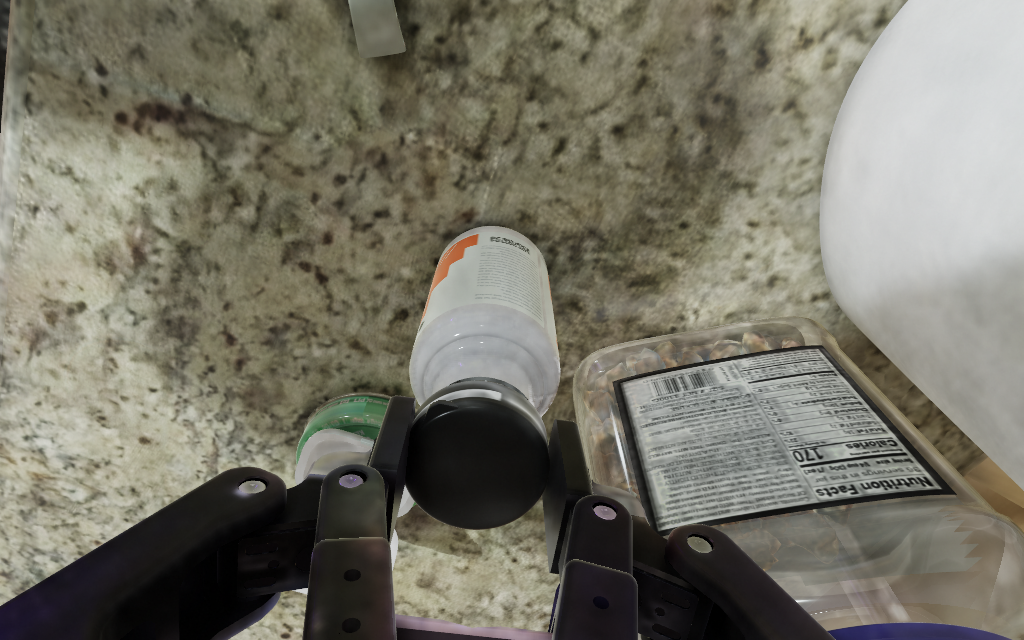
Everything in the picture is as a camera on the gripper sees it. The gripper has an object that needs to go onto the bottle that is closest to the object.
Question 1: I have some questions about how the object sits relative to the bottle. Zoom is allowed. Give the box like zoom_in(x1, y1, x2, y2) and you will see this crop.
zoom_in(360, 300, 590, 530)
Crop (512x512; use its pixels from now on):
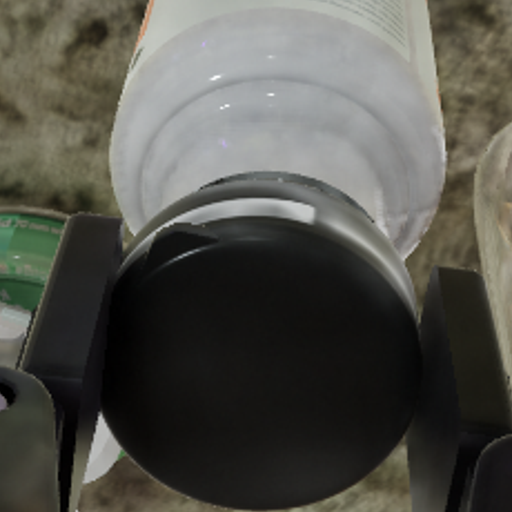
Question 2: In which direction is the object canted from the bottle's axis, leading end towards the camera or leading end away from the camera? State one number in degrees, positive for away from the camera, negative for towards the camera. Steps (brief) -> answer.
If it were straight, the object would be seen about 41° from end-on
It's seen about 32° from end-on
Its rear end leans 41 - 32 = 9° towards the camera, so its leading end points away from the camera
Answer: 9
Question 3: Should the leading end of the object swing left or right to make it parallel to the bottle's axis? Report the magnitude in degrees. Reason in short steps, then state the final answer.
Leading end at (262, 317)
10 mm back along its center line: (258, 361)
If it were straight, that would be at (258, 371)
The difference has a component of 1.1 px left
At about 8.15 px/mm, that's 1.1 / 8.15 = 0.1 mm
Its rear end leans asin(0.1 / 10) = 1° that way, so its leading end points right
Answer: left, 1°
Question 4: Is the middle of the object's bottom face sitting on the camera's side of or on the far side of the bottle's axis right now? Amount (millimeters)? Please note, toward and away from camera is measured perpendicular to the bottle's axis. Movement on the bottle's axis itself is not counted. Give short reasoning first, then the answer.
Leading end at (262, 317), bottle at (270, 270)
Gap along the axis ≈ 5.3 mm
Pushed straight on, it lands at (264, 290)
Its miss has a component of 20.9 px away from the camera
Scale that way ≈ 5.91 px/mm
Offset = 20.9 / 5.91 = 3.5 mm
Answer: far side, 3.5 mm
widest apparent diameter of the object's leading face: 308 px
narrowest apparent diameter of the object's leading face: 267 px
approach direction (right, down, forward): [0.00, -0.48, 0.88]
